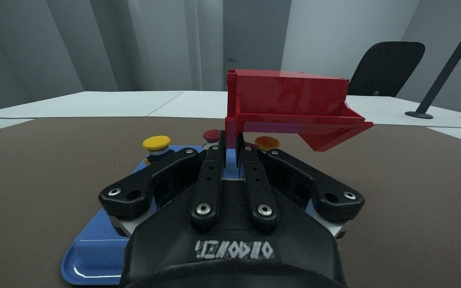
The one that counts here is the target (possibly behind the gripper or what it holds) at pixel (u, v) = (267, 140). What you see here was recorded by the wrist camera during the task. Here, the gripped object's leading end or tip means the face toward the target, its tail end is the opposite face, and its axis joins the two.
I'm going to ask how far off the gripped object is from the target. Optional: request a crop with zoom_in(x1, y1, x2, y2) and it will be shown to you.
zoom_in(210, 50, 350, 190)
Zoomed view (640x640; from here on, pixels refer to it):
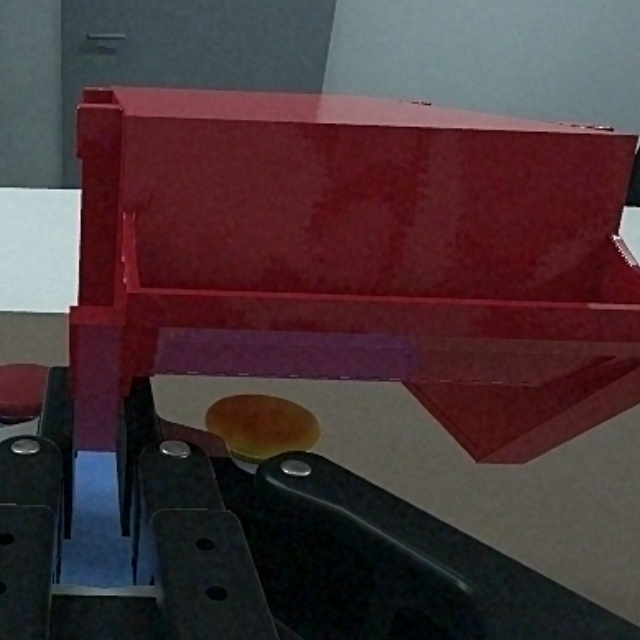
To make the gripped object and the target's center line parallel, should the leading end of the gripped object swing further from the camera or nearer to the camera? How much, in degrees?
further, 0.7°
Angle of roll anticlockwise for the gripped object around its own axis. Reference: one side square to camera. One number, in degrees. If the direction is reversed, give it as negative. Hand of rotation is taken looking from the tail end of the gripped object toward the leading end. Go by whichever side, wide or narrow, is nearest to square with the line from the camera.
13.9
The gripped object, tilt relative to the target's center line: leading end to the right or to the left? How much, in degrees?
left, 0.8°
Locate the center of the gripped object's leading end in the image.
[243, 350]
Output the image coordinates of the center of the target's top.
[263, 414]
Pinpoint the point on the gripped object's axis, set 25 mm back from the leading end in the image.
[254, 276]
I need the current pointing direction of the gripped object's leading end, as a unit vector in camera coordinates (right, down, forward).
[-0.04, 0.88, 0.48]
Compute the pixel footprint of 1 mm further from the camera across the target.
1.3
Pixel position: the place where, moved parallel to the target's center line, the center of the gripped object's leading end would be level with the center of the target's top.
[235, 410]
